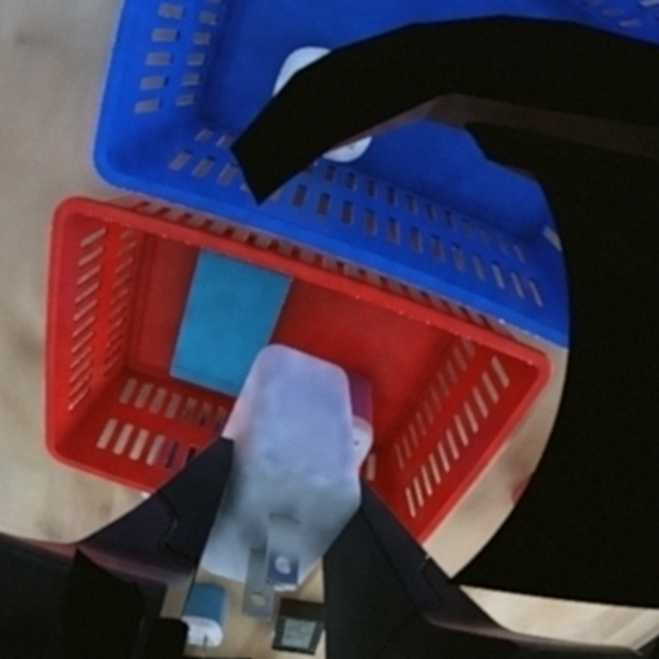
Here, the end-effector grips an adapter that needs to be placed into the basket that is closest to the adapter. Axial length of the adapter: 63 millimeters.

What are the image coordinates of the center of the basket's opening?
(264, 420)
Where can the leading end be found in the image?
(282, 409)
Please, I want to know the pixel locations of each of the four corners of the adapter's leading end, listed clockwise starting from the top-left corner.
(265, 336), (353, 370), (296, 469), (218, 443)
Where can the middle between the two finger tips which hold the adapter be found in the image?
(278, 475)
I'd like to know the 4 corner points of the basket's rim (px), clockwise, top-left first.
(65, 209), (545, 369), (400, 560), (53, 455)
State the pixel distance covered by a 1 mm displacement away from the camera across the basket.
2.4
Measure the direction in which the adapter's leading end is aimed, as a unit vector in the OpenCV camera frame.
[0.06, -0.56, 0.83]
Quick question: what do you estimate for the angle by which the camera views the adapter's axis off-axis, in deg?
36.0°
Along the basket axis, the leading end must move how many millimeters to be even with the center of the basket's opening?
12.6 mm
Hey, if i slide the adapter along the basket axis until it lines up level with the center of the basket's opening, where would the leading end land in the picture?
(287, 382)
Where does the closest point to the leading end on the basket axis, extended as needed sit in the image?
(258, 447)
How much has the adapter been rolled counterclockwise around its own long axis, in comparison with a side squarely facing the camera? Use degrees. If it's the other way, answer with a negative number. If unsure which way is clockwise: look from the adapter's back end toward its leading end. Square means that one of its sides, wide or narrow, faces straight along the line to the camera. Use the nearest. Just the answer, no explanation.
-19.2
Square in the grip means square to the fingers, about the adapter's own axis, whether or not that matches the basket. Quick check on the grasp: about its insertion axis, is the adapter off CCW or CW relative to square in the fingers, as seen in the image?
CW
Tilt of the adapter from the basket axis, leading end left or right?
left
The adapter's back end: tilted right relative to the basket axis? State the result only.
yes
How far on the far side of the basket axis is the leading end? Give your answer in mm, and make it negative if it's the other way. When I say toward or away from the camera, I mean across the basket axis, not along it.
-16.5
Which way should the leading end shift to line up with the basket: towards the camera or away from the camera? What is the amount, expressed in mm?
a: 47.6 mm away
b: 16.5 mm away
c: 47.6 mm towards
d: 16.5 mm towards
b
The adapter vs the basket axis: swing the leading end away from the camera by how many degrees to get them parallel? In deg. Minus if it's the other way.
-3.8
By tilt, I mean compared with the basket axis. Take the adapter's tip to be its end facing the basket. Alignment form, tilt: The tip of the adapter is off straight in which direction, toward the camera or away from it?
The tip is off straight by 3.8° away from the camera.
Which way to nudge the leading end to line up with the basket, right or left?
left
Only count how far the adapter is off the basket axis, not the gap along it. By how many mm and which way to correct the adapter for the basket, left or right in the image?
4.4 mm left
